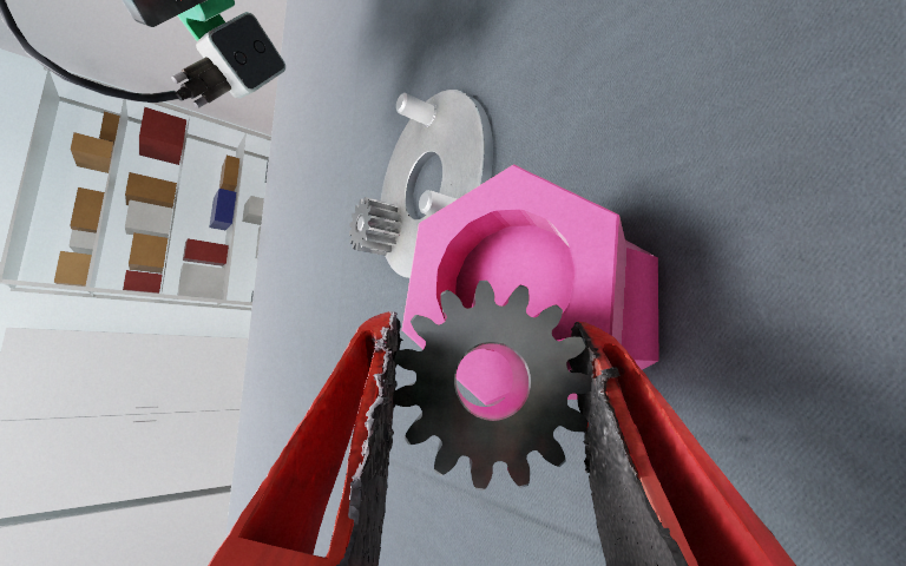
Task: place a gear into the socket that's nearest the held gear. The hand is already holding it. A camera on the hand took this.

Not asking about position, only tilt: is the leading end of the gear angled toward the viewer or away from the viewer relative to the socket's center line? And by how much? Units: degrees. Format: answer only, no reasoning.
away, 25°
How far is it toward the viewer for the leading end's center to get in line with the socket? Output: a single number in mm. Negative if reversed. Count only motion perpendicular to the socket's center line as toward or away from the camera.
-14.0
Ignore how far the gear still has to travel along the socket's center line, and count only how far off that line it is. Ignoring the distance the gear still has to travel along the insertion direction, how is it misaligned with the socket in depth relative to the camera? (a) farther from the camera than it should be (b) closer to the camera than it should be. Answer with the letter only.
b
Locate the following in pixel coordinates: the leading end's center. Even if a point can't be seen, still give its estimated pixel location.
(484, 377)
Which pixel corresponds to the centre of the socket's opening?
(499, 277)
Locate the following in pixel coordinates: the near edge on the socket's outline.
(569, 301)
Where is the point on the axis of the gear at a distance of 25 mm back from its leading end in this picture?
(492, 380)
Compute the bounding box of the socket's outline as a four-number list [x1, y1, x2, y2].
[436, 209, 575, 350]
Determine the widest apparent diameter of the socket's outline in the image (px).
147 px
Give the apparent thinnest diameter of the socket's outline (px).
132 px
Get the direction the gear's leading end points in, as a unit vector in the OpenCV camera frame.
[0.01, 0.20, 0.98]
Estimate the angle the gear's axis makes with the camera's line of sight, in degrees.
4°
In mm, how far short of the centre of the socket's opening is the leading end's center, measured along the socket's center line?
16.4 mm
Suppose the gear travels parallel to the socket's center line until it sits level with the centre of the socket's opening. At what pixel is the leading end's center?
(504, 378)
